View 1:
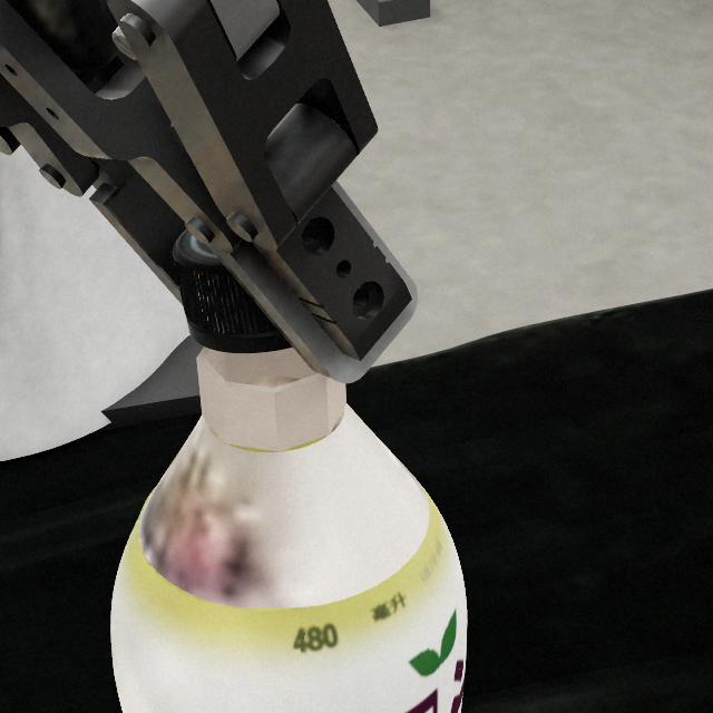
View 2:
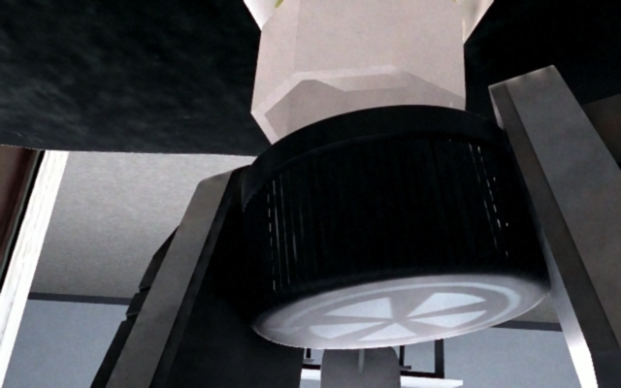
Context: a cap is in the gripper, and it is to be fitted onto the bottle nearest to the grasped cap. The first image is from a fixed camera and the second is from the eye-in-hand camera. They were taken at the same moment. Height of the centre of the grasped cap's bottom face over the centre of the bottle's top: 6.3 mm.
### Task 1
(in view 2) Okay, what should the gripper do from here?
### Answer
Tilt the cap's back end 10 deg left and 5 deg farther from the camera, pivoting on its leading end. Shift the cap 2 mm left and 2 mm closer to the camera. Then push it straight on.

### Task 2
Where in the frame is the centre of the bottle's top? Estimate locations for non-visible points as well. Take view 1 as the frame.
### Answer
(269, 351)

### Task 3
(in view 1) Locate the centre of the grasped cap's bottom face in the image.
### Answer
(277, 313)

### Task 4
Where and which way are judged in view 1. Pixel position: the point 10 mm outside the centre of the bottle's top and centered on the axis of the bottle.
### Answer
(266, 303)

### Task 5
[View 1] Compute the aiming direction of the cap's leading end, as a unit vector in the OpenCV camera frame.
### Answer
[0.17, 0.89, 0.43]

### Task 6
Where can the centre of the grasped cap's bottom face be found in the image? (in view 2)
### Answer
(375, 184)

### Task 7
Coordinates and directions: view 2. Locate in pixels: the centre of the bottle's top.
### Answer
(359, 128)

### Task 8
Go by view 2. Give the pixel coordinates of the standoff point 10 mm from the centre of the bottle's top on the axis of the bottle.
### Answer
(356, 206)

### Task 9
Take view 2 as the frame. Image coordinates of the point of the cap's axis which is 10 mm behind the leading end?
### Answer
(388, 264)

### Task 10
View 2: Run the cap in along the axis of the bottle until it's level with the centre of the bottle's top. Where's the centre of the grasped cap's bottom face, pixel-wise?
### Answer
(377, 138)

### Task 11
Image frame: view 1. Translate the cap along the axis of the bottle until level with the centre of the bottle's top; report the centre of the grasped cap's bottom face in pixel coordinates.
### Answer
(279, 342)

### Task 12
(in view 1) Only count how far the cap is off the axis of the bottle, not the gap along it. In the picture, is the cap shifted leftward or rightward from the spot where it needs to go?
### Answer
It's shifted rightward.

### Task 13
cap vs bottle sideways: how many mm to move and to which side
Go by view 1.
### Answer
2 mm, left
